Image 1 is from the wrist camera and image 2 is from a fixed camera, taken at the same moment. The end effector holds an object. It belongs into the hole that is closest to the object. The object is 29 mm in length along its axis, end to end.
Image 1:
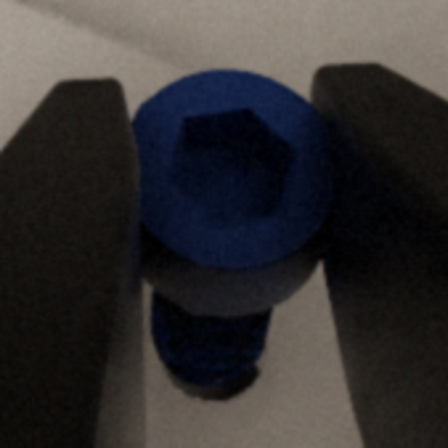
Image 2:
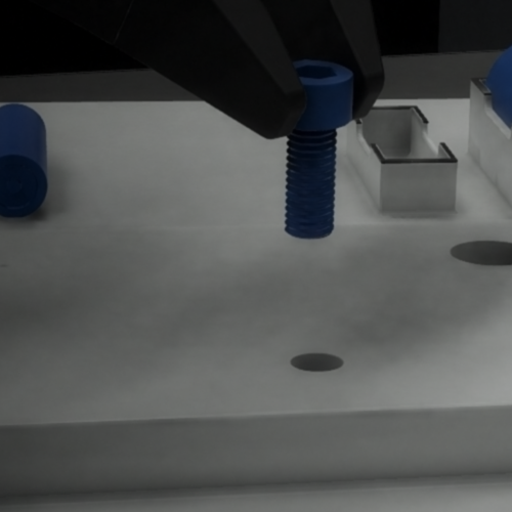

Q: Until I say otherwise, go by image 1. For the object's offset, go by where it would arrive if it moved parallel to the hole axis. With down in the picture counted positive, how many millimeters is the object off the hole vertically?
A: 4 mm

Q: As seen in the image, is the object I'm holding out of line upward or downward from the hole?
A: downward

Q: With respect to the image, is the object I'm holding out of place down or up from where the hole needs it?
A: down

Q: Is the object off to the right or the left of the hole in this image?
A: The left

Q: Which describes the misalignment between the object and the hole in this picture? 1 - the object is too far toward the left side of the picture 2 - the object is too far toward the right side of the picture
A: 1

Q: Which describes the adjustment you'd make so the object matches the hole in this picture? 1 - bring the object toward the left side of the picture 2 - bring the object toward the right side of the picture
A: 2

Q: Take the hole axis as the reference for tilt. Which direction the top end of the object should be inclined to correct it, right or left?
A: It should be inclined to the left.

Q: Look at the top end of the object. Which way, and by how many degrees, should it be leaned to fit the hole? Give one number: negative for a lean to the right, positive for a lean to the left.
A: +3°

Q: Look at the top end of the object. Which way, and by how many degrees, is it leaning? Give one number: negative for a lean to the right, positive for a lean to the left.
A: -3°

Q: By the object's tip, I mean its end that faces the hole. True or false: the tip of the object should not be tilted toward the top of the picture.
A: False

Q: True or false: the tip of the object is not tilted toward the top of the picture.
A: True
